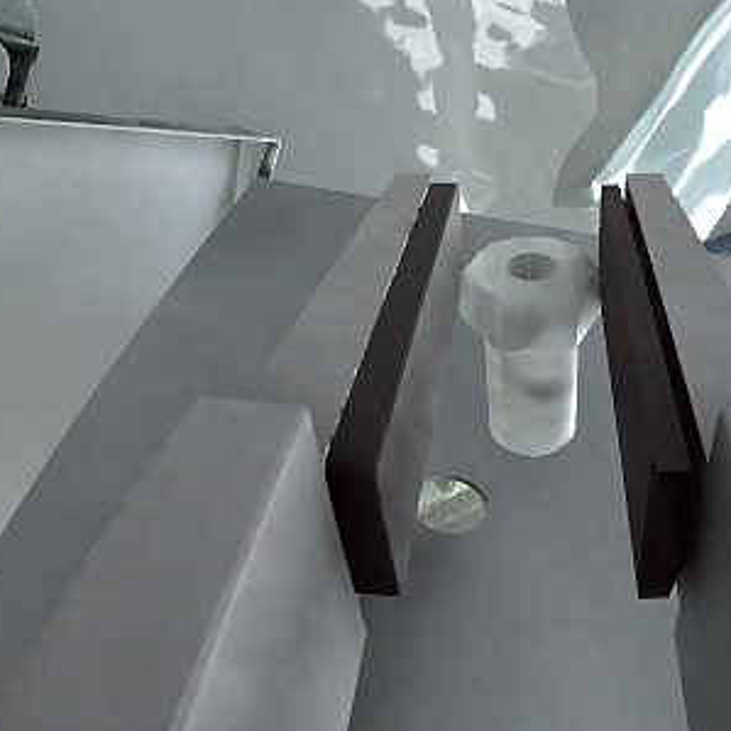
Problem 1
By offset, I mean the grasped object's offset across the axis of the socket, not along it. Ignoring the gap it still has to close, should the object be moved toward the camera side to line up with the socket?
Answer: No
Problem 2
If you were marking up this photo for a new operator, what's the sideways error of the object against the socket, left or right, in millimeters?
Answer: Right, 9.2 mm
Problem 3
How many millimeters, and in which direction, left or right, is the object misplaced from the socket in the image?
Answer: 9.2 mm, right
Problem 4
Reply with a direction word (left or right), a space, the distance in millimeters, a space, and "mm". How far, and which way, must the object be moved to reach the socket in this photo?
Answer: left 9.2 mm
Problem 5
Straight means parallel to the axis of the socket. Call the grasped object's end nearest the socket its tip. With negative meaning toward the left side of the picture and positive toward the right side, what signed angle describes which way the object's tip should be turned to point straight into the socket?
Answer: -10°
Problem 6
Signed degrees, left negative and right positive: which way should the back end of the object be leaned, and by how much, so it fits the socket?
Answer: +10°
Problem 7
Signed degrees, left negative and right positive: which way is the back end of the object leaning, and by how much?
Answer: -10°
